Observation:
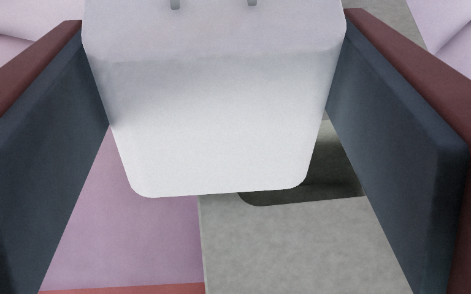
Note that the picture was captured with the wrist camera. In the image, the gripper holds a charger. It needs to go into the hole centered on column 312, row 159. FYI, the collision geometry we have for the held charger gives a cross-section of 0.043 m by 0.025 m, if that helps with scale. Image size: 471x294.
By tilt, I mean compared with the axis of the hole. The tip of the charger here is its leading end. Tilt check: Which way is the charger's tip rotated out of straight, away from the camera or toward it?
The tip is rotated 4° away from the camera.
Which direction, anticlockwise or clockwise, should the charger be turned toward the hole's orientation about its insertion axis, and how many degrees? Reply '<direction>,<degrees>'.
anticlockwise,2
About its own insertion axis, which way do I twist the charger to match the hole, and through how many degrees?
Counterclockwise, through 2 degrees.
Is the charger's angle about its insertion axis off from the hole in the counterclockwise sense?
No.
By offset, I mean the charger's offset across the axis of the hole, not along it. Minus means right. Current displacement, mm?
24.9 mm
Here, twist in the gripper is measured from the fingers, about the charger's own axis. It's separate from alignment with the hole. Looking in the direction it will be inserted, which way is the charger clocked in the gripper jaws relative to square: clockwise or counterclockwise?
Counterclockwise
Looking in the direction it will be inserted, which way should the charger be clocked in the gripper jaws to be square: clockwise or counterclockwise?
Clockwise
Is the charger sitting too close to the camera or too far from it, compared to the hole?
Too close
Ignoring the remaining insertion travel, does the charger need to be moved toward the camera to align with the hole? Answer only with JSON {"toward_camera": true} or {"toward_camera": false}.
{"toward_camera": false}
